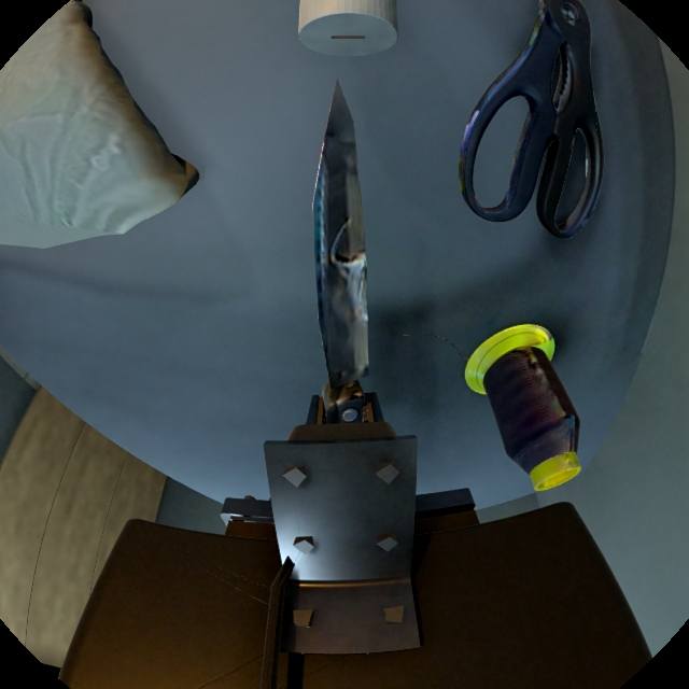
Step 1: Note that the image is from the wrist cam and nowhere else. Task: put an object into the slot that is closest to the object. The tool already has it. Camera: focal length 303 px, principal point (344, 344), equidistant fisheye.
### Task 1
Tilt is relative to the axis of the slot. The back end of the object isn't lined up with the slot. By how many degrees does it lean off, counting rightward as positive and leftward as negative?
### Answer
+3°
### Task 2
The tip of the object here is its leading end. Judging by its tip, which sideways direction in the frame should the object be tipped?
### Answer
Right
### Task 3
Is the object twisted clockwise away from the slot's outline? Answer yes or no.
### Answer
Yes
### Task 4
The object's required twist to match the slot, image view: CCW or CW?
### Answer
CCW
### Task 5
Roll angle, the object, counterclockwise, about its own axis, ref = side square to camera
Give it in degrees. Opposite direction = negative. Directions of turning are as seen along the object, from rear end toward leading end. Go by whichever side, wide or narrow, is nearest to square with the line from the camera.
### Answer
-12
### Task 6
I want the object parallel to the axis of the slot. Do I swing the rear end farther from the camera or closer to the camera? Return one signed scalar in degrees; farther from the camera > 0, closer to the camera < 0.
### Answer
-4
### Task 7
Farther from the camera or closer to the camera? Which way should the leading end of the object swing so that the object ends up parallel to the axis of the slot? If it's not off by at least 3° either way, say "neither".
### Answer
farther
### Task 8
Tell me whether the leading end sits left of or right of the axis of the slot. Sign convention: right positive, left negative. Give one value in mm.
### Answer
-3.7
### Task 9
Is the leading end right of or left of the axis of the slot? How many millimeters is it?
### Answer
left, 3.7 mm
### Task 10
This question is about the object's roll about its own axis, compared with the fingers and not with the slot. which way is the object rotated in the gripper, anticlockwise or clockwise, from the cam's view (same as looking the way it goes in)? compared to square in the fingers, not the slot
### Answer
clockwise
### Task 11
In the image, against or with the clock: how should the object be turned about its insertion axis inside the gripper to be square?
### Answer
against the clock
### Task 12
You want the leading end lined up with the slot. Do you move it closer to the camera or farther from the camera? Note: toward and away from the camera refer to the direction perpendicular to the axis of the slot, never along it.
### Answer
closer
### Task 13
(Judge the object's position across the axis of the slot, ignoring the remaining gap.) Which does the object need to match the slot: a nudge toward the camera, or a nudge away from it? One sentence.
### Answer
It needs a nudge toward the camera.
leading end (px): (336, 77)
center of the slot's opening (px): (348, 37)
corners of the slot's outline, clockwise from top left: (331, 35), (365, 36), (365, 38), (331, 38)
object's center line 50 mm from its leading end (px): (343, 216)
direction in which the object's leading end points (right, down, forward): [-0.04, -0.86, -0.51]
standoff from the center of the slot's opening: 16.1 mm
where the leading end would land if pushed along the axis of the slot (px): (337, 40)
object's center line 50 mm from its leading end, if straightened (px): (336, 217)
